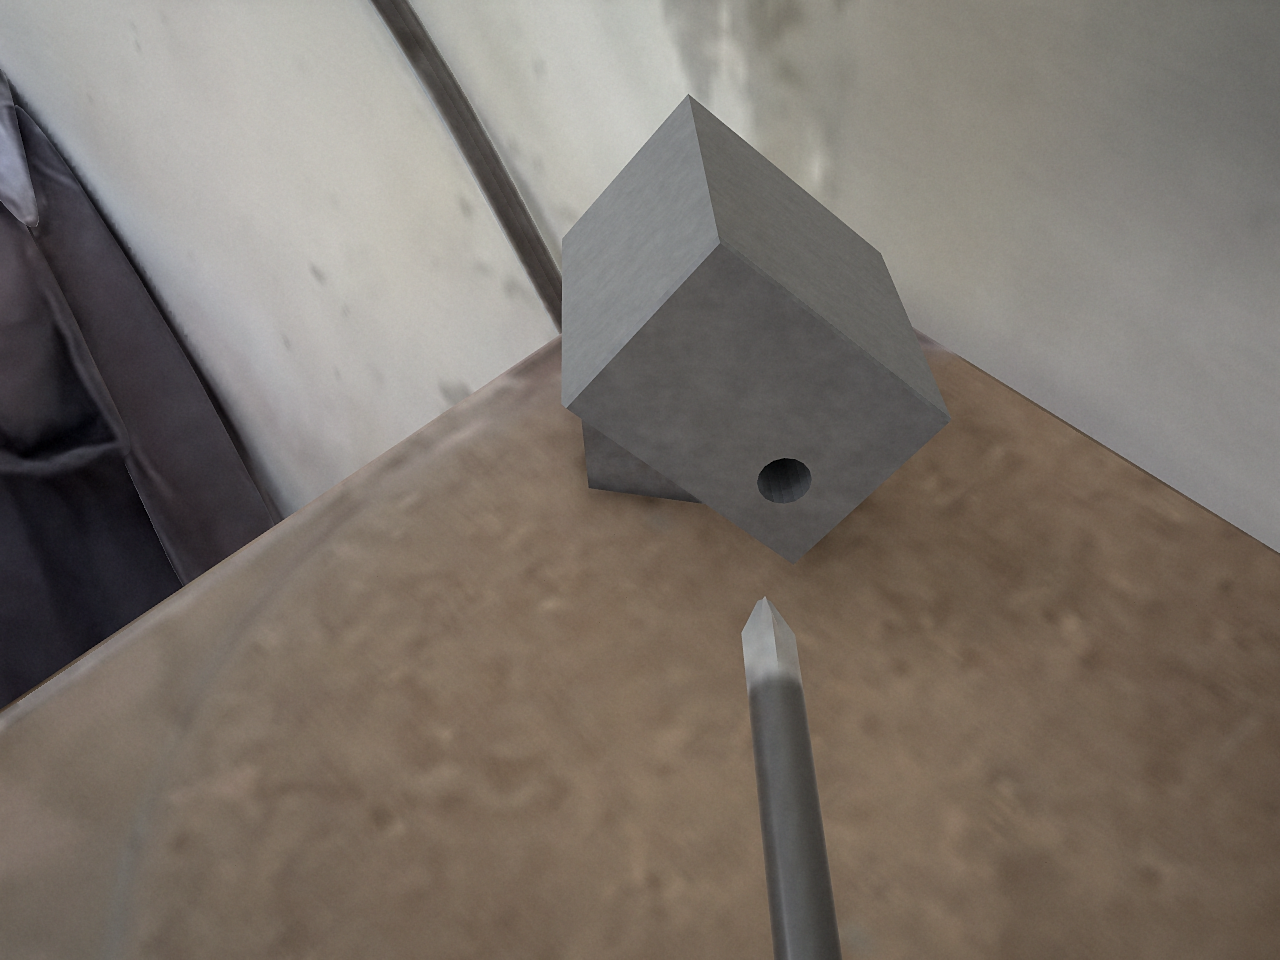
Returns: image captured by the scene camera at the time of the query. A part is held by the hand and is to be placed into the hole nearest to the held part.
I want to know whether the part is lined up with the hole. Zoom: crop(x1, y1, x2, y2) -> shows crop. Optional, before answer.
crop(400, 220, 1000, 820)
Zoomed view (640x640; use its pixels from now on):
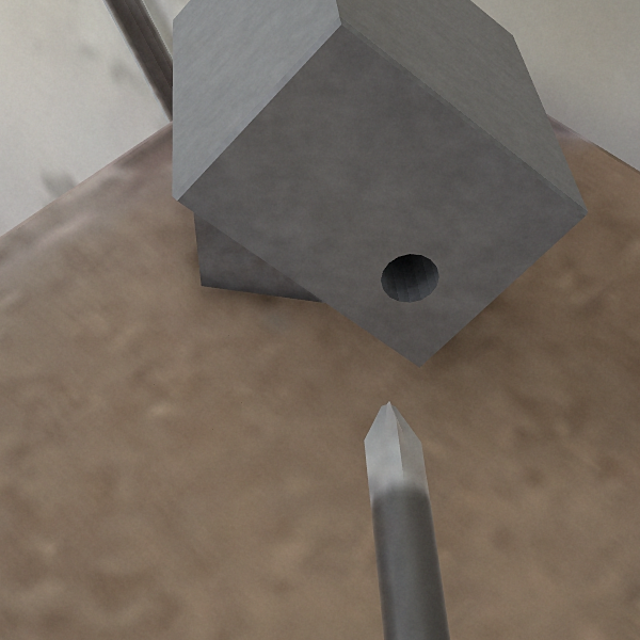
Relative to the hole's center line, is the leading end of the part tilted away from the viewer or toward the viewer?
toward
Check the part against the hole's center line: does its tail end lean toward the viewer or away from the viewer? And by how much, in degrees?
1.9° away
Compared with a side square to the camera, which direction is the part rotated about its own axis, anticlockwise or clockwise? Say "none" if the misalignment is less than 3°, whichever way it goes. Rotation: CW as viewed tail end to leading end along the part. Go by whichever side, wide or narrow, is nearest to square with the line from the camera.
anticlockwise
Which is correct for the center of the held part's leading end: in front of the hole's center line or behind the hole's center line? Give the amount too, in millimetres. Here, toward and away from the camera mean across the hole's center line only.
4 mm in front
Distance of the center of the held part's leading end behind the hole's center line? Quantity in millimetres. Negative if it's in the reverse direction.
-4
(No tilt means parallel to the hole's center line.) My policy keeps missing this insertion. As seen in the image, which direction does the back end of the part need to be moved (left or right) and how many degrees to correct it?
Right, 2.3 degrees
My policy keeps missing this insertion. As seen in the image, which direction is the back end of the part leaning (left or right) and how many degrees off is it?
Left, 2.3 degrees
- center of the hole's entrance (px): (409, 278)
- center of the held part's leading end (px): (388, 406)
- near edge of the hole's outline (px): (405, 254)
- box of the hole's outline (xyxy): [380, 253, 439, 302]
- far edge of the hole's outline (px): (414, 302)
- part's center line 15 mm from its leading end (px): (401, 517)
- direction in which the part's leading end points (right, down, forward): [-0.01, -0.59, 0.81]
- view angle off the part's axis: 41.0°
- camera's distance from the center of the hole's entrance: 17.5 cm
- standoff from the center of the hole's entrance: 27 mm
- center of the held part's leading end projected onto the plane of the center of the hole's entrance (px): (360, 254)
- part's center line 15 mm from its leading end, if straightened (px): (407, 512)
